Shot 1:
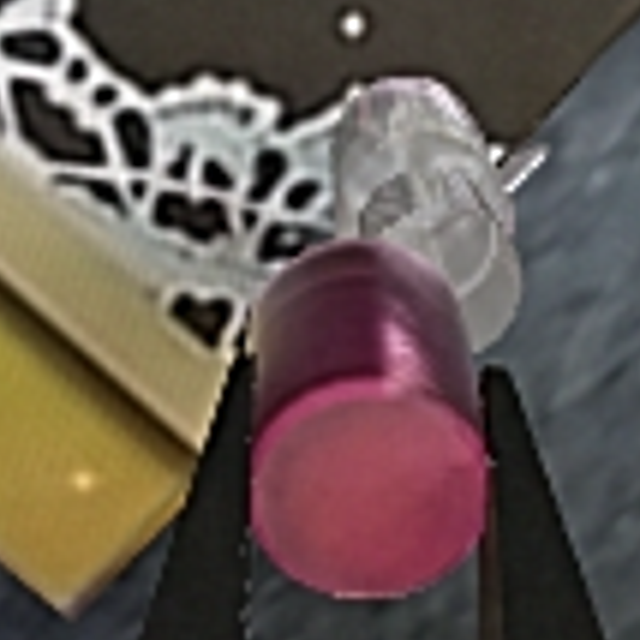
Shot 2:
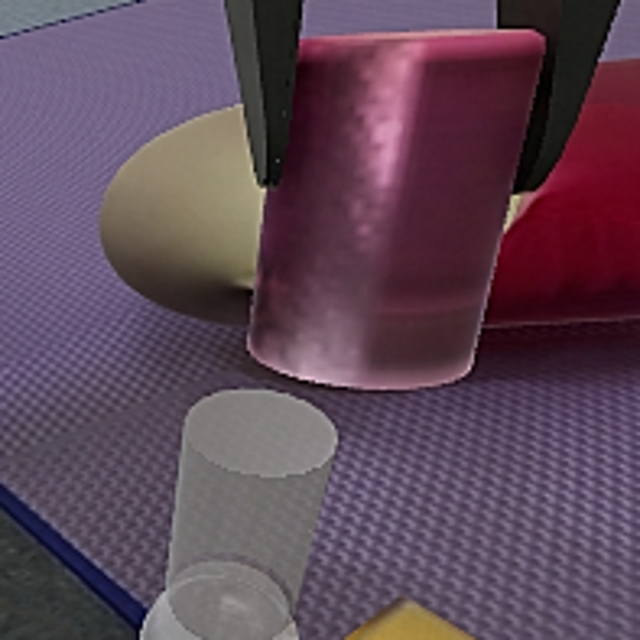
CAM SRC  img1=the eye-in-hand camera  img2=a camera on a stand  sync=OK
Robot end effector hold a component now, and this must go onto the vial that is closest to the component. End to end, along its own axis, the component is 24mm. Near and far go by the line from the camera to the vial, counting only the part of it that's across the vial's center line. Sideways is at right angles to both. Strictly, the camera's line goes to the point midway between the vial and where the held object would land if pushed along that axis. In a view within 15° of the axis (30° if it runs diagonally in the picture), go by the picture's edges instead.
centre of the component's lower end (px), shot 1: (357, 339)
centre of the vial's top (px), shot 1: (442, 283)
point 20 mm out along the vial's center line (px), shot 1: (460, 340)
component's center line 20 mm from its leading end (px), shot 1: (367, 469)
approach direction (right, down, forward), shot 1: [0.03, -0.17, 0.98]
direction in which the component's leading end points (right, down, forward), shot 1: [0.02, -0.39, 0.92]
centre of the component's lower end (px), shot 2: (354, 352)
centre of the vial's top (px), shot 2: (259, 429)
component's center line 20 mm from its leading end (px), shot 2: (400, 88)
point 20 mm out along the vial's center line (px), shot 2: (300, 206)
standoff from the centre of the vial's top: 6.2 mm
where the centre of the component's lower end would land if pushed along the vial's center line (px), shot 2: (339, 413)
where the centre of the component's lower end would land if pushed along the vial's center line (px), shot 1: (355, 321)
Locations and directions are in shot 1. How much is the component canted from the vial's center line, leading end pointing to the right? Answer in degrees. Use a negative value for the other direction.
-1
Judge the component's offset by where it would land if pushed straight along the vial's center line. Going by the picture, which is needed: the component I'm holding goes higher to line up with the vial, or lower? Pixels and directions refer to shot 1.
higher
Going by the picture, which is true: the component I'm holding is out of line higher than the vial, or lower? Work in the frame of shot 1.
lower
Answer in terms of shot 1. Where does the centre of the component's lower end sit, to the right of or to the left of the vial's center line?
left
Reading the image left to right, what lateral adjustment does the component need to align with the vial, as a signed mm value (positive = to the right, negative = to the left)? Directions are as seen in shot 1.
+6.8 mm
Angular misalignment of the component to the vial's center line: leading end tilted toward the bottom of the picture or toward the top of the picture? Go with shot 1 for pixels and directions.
up
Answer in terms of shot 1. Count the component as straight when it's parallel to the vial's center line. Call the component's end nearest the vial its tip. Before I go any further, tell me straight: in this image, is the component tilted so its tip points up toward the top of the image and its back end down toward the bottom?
Yes
